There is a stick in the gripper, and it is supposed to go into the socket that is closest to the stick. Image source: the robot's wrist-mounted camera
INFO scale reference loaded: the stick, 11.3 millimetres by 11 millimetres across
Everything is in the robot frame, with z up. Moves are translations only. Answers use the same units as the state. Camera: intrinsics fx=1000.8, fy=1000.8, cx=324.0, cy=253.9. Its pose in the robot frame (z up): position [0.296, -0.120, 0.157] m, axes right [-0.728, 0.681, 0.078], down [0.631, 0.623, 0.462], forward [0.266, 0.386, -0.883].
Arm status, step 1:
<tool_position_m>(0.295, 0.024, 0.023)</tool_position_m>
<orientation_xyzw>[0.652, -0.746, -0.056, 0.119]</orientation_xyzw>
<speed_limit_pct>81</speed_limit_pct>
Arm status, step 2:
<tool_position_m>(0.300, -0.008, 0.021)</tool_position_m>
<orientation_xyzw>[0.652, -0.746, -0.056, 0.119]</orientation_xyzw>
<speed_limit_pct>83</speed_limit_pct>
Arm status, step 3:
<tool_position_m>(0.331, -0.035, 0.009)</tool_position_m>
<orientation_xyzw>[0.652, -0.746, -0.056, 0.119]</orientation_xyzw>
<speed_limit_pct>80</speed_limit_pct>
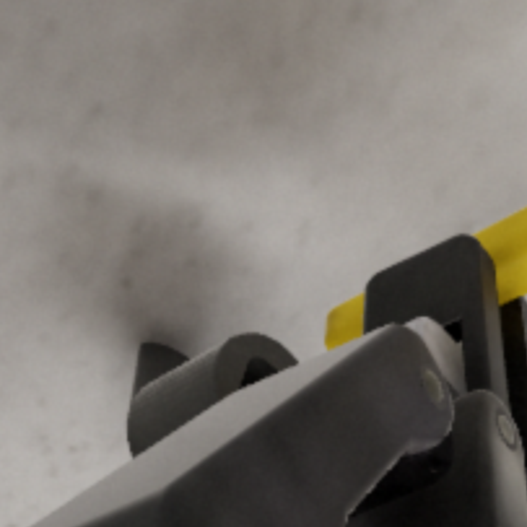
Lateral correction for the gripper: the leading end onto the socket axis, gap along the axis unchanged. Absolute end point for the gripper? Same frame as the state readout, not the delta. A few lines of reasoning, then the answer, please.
Now at (0.331, -0.035, 0.009)
Move by (0.001, 0.001, 0.003)
x: 0.331 + 0.001 = 0.332
y: -0.035 + 0.001 = -0.034
z: 0.009 + 0.003 = 0.012
=> (0.332, -0.034, 0.012)

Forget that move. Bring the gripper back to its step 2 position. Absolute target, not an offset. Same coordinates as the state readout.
(0.300, -0.008, 0.021)

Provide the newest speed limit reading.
80%

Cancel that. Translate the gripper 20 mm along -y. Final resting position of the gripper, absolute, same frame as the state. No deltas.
(0.331, -0.055, 0.009)
